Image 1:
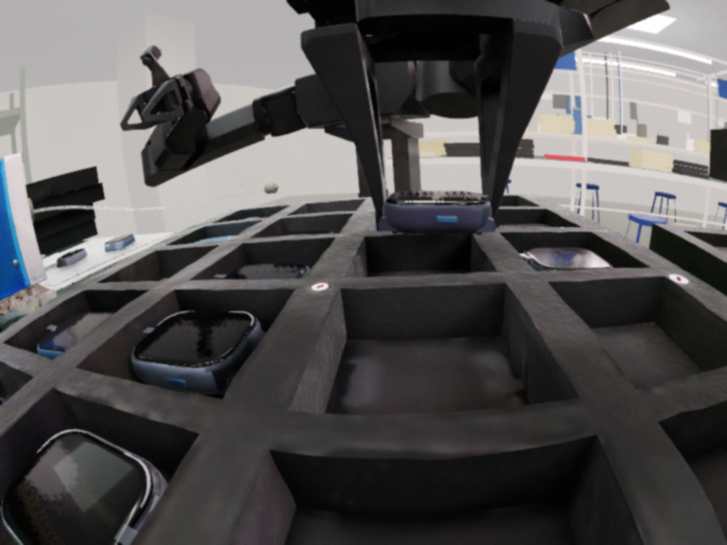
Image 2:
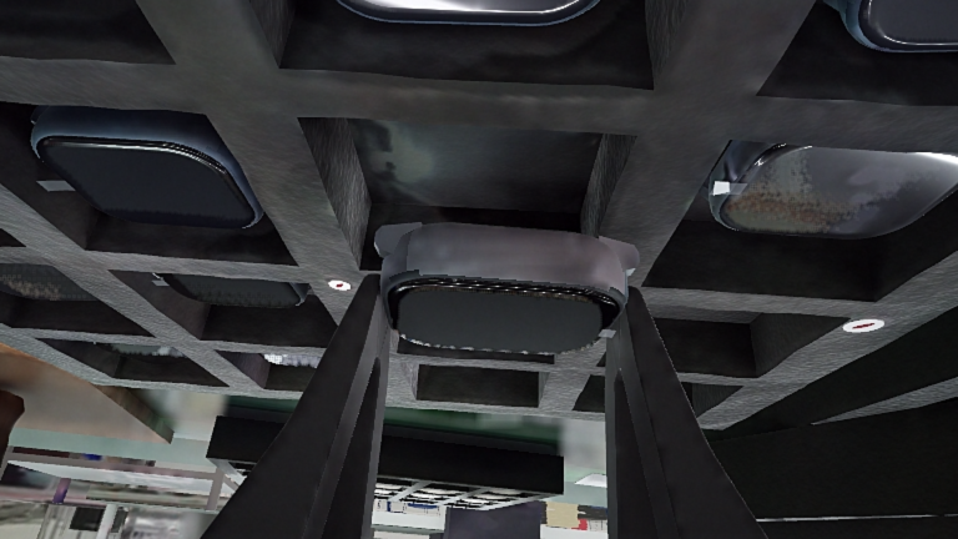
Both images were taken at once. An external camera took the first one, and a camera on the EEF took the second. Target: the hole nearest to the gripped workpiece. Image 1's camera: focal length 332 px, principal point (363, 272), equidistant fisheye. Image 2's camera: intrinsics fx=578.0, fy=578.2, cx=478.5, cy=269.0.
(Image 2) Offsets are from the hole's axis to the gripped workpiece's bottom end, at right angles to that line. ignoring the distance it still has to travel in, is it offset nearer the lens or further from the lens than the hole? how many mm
nearer the lens, 1.3 mm
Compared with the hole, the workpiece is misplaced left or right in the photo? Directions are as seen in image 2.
Right
